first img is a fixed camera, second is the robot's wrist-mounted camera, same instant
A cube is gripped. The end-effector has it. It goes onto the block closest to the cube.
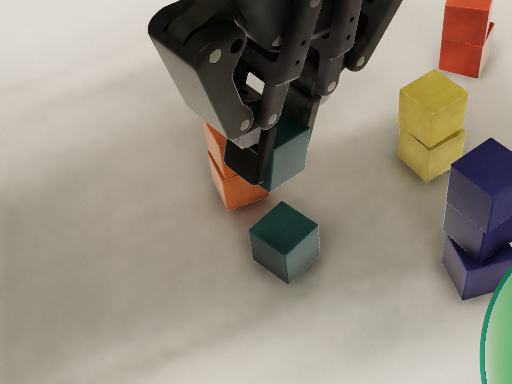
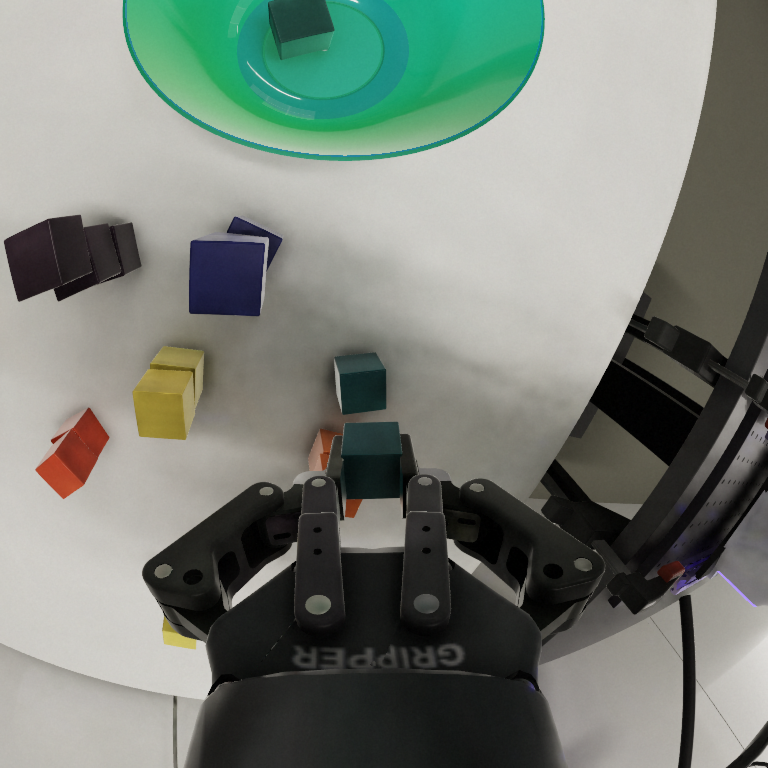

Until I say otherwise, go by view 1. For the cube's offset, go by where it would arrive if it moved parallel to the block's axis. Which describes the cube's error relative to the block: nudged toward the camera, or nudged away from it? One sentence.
It's nudged away from the camera.
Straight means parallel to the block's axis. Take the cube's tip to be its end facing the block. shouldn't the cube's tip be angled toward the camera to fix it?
no
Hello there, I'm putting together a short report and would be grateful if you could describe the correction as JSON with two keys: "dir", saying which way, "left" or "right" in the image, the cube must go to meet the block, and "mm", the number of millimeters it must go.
{"dir": "right", "mm": 3.9}
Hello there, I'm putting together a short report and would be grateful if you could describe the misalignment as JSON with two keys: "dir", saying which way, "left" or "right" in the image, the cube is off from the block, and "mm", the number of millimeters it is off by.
{"dir": "left", "mm": 3.9}
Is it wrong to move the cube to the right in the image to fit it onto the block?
No
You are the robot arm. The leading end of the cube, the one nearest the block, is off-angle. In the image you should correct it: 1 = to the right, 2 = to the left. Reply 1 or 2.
1
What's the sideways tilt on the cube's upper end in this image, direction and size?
Right, 9°
